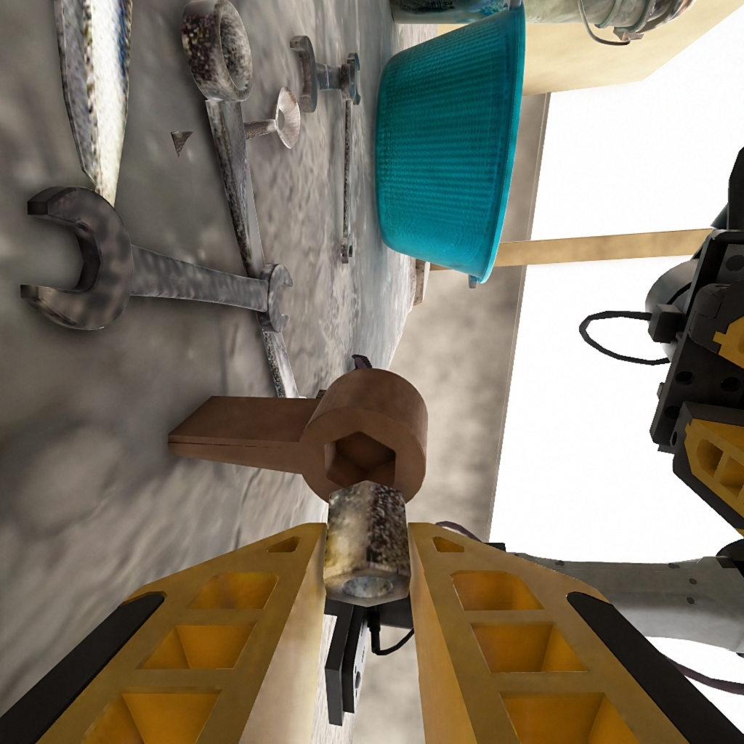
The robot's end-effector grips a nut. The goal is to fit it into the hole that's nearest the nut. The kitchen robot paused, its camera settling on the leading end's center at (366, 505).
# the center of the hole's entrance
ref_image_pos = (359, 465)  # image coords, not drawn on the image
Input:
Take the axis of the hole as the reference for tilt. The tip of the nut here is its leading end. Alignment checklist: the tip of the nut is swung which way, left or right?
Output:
left

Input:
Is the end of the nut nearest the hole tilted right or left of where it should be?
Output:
left

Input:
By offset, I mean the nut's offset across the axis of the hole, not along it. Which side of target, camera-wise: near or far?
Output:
Far.

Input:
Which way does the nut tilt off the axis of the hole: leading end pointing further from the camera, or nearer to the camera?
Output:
Nearer
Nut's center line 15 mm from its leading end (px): (367, 568)
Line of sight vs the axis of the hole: 39°
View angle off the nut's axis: 58°
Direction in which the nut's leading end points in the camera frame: [-0.01, -0.63, 0.77]
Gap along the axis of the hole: 9.3 mm
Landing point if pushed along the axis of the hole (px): (372, 479)
